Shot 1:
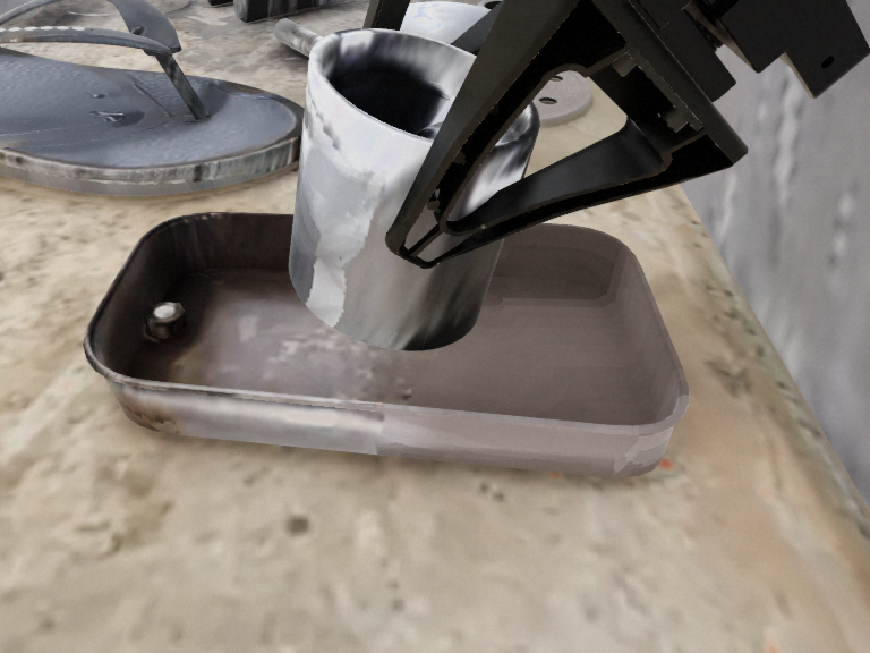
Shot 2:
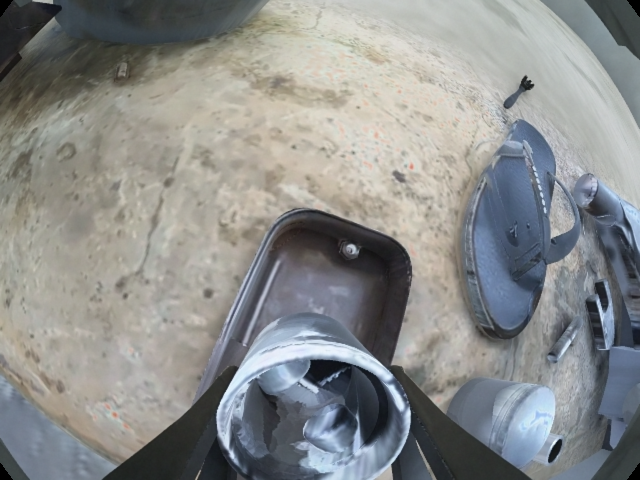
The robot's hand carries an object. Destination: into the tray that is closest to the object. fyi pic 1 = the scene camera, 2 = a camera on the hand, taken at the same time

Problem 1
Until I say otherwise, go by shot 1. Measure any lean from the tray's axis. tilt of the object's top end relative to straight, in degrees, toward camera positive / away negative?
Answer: +6°
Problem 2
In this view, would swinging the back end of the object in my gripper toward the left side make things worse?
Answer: No
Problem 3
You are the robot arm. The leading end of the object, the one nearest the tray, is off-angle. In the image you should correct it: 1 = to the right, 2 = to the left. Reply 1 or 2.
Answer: 1
